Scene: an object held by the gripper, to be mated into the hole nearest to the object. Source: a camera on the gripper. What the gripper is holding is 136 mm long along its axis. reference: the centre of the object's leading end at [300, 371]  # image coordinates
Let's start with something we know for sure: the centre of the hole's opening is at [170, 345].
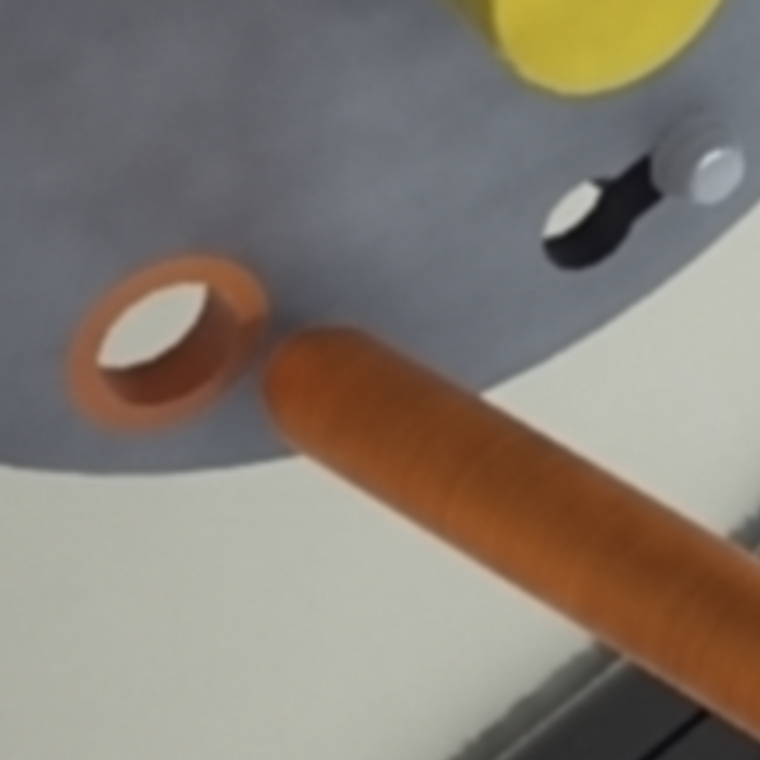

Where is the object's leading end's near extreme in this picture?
[274, 341]
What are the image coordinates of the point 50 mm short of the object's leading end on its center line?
[715, 620]
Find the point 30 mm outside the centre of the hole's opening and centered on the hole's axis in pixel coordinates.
[350, 555]
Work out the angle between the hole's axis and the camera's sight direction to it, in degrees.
45.7 deg
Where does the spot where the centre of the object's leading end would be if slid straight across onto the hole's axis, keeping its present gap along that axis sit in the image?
[195, 374]
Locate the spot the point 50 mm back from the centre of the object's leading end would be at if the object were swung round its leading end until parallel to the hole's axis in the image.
[622, 731]
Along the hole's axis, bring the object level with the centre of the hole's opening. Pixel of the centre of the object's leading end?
[275, 343]
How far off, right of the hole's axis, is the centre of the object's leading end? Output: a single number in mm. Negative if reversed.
7
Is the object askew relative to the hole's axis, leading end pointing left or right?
left
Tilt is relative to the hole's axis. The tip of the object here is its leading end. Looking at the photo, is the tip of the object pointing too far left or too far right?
It's pointing too far left.
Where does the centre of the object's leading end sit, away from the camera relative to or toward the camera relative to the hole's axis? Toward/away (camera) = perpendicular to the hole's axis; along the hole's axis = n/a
away
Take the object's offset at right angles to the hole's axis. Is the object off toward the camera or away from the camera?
away from the camera
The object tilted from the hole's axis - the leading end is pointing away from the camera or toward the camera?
away
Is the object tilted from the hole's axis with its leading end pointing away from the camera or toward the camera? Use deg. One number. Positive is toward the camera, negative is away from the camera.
-1.8
